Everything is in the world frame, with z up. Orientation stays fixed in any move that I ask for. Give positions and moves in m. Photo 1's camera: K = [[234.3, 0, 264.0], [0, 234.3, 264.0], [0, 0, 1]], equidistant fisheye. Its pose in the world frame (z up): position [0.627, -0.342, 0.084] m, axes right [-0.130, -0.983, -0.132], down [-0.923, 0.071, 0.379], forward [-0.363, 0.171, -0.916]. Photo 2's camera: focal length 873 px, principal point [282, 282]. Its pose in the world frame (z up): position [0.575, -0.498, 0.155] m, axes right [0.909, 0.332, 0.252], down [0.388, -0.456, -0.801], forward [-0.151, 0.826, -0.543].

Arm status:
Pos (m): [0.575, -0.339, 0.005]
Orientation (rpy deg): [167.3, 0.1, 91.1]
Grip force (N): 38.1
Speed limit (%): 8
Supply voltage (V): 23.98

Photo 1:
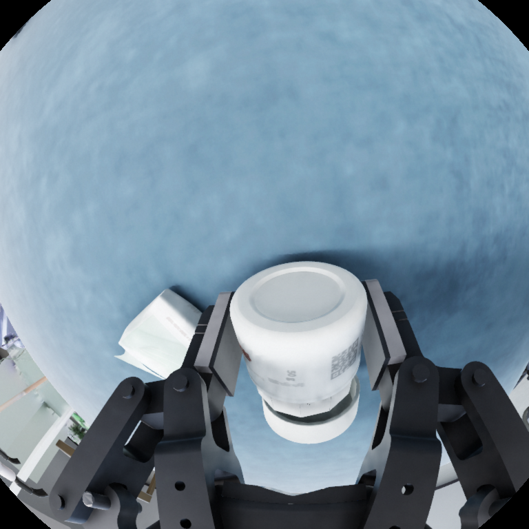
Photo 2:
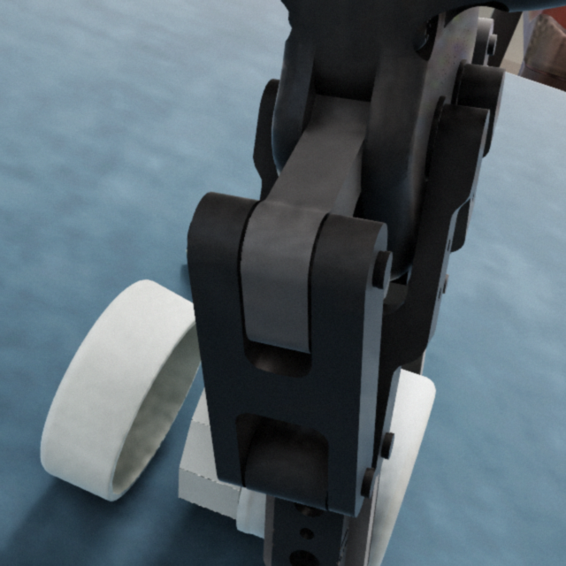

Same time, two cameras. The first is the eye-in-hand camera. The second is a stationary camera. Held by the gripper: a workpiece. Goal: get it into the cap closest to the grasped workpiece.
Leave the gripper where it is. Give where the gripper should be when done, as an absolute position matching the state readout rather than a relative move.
[0.575, -0.339, 0.005]
